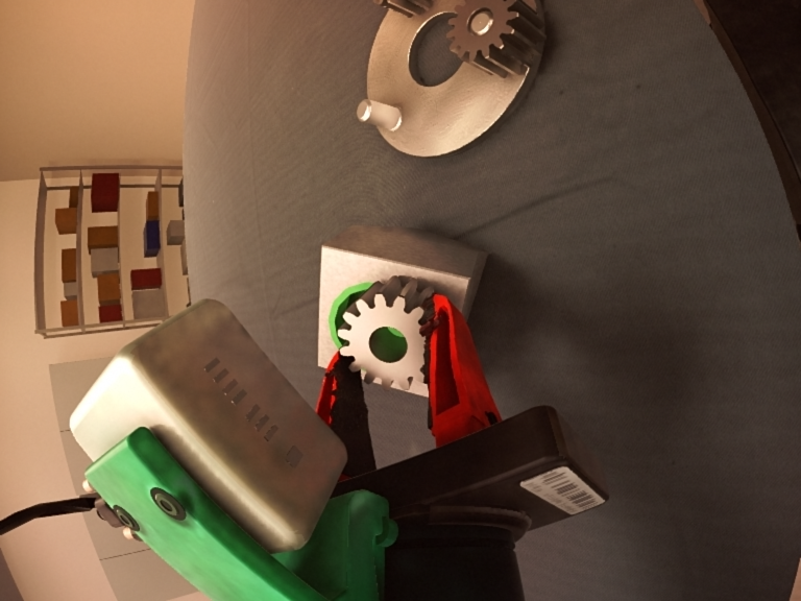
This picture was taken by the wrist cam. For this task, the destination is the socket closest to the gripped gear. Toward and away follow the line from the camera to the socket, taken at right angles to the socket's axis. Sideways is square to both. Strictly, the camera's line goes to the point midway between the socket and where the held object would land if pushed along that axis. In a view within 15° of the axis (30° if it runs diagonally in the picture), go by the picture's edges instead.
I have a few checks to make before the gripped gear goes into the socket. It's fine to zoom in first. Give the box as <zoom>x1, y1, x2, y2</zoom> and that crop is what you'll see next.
<zoom>310, 190, 580, 460</zoom>
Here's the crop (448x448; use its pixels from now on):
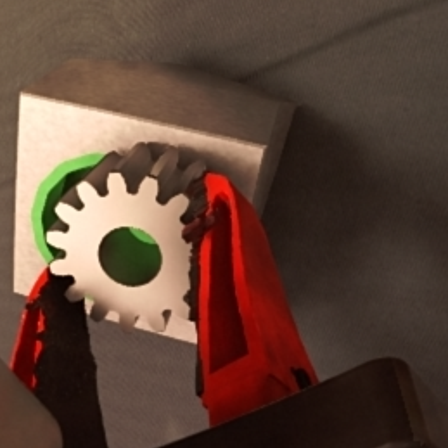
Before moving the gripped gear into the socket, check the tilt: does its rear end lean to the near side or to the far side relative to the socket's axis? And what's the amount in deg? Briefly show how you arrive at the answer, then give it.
If it were straight, the gripped gear would be seen about 32° from end-on
It's seen about 25° from end-on
Its rear end leans 32 - 25 = 7° to the near side, so its leading end points to the far side
=> near side, 7 deg
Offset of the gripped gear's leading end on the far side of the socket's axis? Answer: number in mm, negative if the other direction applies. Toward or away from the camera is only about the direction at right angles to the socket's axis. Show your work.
Leading end at x=153, y=217, socket at x=112, y=235
Gap along the axis ≈ 3.1 mm
Pushed straight in, it lands at x=156, y=212
Its miss has a component of 43.0 px to the near side
Scale that way ≈ 3.01 px/mm
Offset = 43.0 / 3.01 = 14.3 mm
=> -14.3
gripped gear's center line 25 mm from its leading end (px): x=130, y=256
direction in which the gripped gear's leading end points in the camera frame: [0.22, -0.32, 0.92]
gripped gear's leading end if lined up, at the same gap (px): x=108, y=241
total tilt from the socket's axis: 7 deg
